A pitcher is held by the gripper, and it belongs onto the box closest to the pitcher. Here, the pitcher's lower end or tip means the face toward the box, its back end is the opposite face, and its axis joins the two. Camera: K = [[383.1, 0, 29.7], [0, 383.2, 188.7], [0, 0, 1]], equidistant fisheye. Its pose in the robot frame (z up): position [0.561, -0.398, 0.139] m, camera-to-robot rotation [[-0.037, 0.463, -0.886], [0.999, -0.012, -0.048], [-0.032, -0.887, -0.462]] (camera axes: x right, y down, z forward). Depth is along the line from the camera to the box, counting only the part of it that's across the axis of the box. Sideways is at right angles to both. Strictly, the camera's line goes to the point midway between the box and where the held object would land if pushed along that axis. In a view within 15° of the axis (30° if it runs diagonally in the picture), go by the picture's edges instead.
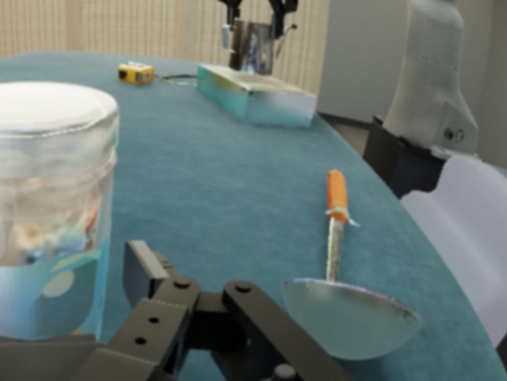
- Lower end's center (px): [250, 71]
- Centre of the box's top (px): [253, 77]
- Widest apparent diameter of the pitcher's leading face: 44 px
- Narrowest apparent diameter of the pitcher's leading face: 6 px
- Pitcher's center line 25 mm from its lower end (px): [251, 55]
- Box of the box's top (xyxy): [198, 64, 317, 96]
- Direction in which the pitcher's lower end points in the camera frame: [0.03, 0.88, 0.47]
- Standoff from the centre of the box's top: 10 mm
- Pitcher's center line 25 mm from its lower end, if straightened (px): [251, 55]
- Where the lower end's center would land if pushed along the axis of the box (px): [249, 77]

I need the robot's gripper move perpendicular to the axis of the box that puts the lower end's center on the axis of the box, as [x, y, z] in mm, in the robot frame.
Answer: [1.0, 6.7, 0.0]

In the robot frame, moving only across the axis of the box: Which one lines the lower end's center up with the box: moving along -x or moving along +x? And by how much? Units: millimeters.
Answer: Hard to tell from this view: somewhere between 5 mm -x and 12 mm +x. A closer look or another angle would help.

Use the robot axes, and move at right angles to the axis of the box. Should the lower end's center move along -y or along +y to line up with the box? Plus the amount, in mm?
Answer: Hard to tell from this view: somewhere between 1 mm +y and 12 mm +y. A closer look or another angle would help.

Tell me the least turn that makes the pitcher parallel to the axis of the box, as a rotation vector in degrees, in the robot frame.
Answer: [0, -1, 0]
